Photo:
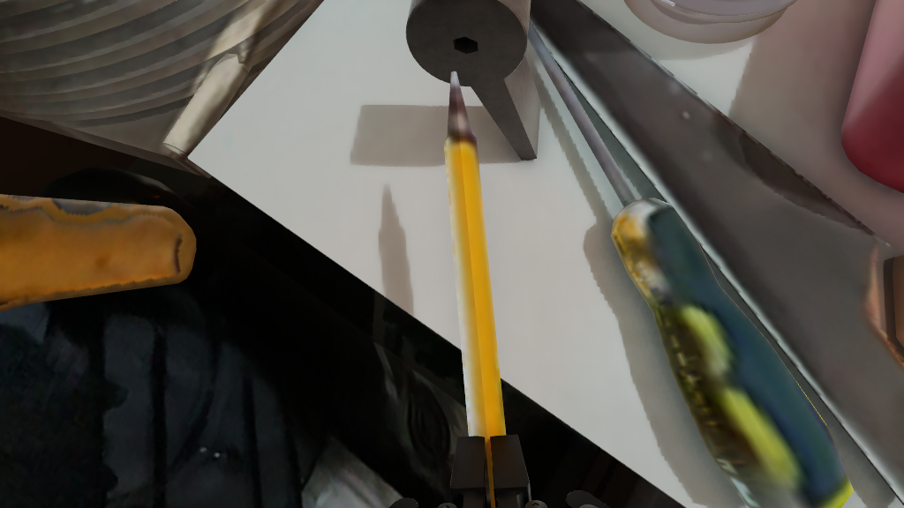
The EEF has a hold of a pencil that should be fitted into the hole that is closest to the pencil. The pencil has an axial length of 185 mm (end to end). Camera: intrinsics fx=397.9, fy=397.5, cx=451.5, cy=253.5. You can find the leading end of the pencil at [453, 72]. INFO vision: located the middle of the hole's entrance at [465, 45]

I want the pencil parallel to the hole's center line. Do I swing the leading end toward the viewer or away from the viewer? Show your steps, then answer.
If it were straight, the pencil would be seen about 49° from end-on
It's seen about 56° from end-on
Its rear end leans 56 - 49 = 7° away from the viewer, so its leading end points toward the viewer
Final answer: away
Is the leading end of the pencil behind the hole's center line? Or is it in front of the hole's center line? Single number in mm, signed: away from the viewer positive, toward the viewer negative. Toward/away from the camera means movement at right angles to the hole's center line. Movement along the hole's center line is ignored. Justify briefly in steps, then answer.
Leading end at [453, 72], hole at [465, 45]
Gap along the axis ≈ 10.7 mm
Pushed straight in, it lands at [457, 45]
Its miss has a component of 1.6 px away from the viewer
Scale that way ≈ 2.4 px/mm
Offset = 1.6 / 2.4 = 0.7 mm
Final answer: +0.7
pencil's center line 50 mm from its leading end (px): [467, 224]
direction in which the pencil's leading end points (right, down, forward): [-0.08, -0.98, 0.17]
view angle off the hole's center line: 46°
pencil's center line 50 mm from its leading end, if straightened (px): [432, 217]
